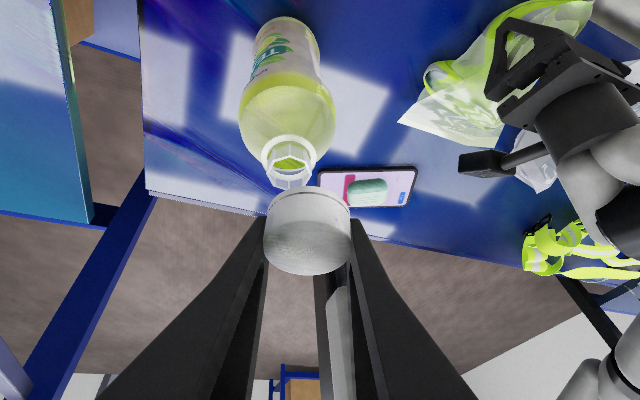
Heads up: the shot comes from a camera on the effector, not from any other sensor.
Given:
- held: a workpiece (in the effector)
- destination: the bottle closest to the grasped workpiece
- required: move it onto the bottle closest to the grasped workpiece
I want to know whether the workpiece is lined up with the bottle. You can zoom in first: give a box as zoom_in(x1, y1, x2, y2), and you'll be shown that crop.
zoom_in(140, 0, 420, 280)
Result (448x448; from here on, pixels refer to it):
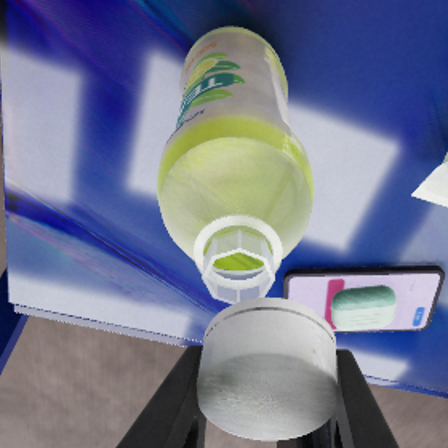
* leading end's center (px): [269, 347]
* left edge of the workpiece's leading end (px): [203, 346]
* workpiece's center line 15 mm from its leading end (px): [267, 399]
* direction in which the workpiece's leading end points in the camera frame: [0.00, -0.68, 0.73]
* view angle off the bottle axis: 38 deg
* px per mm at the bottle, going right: 3.0
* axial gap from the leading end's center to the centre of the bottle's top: 51.0 mm
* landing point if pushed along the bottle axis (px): [262, 230]
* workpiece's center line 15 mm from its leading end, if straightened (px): [273, 398]
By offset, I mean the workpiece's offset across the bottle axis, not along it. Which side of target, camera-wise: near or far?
Near.
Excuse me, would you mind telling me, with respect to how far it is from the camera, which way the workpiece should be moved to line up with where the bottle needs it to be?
Farther from the camera
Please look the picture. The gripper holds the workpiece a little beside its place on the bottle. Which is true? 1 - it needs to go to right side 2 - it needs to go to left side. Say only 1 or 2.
2
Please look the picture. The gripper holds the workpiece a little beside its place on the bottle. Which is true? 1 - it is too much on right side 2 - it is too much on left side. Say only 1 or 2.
1
